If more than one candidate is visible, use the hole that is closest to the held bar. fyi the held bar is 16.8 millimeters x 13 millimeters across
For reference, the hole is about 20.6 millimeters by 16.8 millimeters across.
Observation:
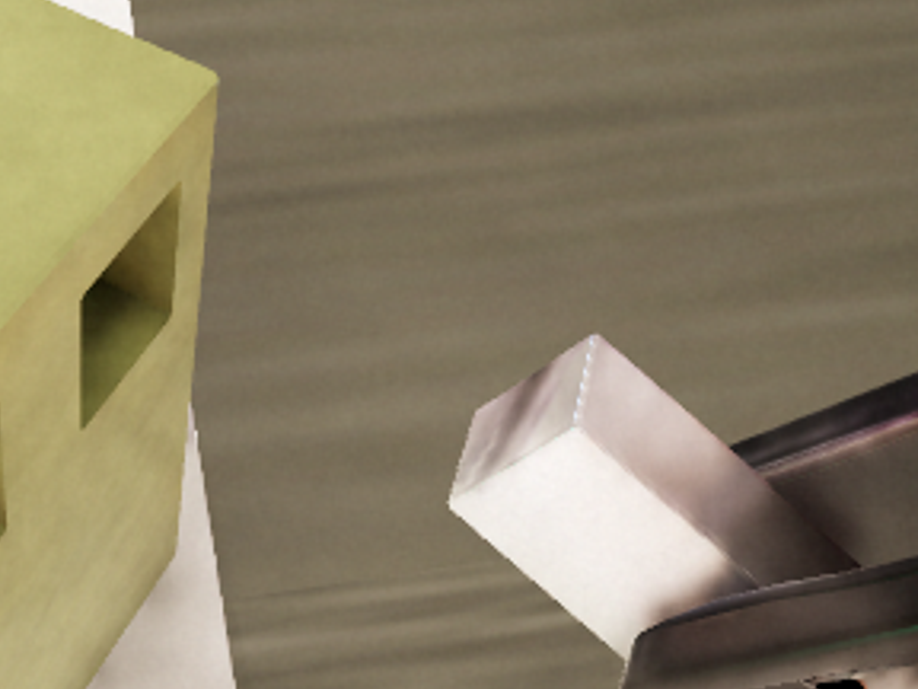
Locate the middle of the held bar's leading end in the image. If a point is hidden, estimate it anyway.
[518, 417]
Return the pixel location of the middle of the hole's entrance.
[130, 307]
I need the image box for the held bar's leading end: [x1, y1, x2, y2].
[441, 329, 596, 504]
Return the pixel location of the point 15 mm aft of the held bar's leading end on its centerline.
[640, 524]
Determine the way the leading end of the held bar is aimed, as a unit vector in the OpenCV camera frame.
[-0.75, -0.66, -0.06]
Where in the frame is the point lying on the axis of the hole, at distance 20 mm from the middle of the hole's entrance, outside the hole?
[321, 405]
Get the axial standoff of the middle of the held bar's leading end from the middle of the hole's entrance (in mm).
35.1 mm
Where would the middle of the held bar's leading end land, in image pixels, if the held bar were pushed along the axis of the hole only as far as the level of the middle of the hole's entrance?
[183, 252]
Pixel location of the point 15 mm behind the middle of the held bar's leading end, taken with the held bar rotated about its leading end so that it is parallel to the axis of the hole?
[681, 497]
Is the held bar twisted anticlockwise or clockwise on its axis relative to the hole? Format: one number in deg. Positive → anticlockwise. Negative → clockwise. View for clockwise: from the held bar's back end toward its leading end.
-12
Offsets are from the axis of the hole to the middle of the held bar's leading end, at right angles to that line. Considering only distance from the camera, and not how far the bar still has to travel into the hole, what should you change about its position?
Move it closer to the camera
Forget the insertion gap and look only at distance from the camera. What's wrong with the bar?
Too far from the camera.
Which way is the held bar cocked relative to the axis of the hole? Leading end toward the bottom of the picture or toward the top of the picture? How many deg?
up, 14°
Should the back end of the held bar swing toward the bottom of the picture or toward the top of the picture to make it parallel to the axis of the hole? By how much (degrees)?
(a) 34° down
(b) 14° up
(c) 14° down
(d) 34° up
b
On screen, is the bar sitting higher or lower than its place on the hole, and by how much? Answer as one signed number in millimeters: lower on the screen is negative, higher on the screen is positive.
+7.0 mm
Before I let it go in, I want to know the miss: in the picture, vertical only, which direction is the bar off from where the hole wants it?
Up
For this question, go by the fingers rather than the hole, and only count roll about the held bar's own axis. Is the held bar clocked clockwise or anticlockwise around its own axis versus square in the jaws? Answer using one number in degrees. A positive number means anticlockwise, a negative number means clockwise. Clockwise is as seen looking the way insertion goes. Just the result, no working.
-11
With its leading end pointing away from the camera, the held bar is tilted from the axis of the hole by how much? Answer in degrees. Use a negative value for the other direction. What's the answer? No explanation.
-26
